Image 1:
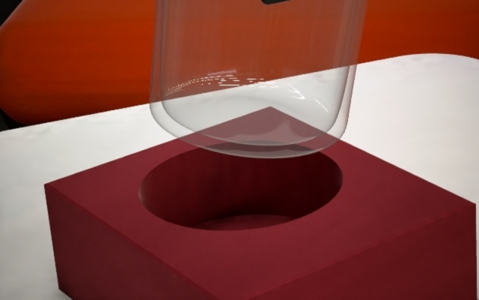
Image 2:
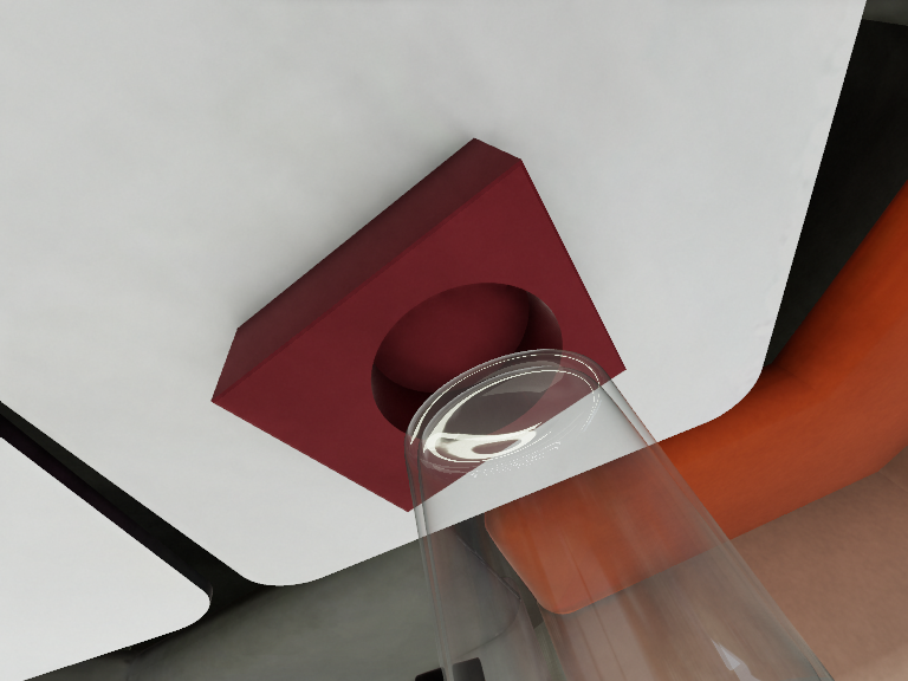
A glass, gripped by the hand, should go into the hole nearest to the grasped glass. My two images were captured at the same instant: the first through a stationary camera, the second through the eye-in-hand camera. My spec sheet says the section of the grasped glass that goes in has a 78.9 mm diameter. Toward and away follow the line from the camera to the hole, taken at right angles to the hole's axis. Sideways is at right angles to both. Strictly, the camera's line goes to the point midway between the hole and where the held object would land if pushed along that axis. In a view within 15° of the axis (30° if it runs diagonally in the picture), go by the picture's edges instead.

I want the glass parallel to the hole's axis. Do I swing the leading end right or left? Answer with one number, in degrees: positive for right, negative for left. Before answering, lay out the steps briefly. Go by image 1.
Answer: Leading end at (247, 121)
30 mm back along its center line: (255, 50)
If it were straight, that would be at (241, 50)
The difference has a component of 14.1 px right
At about 2.6 px/mm, that's 14.1 / 2.6 = 5.4 mm
Its back end leans asin(5.4 / 30) = 10° that way, so its leading end points left
=> 10
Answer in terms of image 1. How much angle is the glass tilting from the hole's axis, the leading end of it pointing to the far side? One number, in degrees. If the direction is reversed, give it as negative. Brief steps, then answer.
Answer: Leading end at (247, 121)
30 mm back along its center line: (255, 50)
If it were straight, that would be at (241, 50)
The difference has a component of 0.2 px to the far side
At about 0.92 px/mm, that's 0.2 / 0.92 = 0.2 mm
Its back end leans asin(0.2 / 30) = 0° that way
=> 0
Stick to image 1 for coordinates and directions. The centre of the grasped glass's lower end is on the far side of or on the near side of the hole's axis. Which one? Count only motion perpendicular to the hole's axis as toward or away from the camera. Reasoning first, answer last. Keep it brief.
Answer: Image 1: leading end at (247, 121), hole at (240, 182)
Image 2: leading end at (505, 417), hole at (471, 372)
Let g be the gap along the axis, d the offset away from image 1's camera, and s the offset to the right in image 1
s ≈ 4.5 mm
In image 1 it looks 23.6 mm out along the axis: 0.9 g + 0.43 d = 23.6
In image 2 it looks 4.4 mm across the axis (right is positive): 0.94 d - 0.34 s = 4.4
Solving: g = 23.2 mm, d = 6.3 mm
=> Far side
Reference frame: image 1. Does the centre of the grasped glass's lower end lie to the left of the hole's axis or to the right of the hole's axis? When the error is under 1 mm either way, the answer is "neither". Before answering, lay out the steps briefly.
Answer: Leading end at (247, 121), hole at (240, 182)
Gap along the axis ≈ 23.2 mm
Pushed straight in, it lands at (251, 175)
Its miss has a component of 11.3 px right
Scale that way ≈ 2.52 px/mm
Offset = 11.3 / 2.52 = 4.5 mm
=> Right
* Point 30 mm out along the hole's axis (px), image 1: (234, 113)
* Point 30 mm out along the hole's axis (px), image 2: (496, 425)
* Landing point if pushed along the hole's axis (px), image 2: (485, 378)
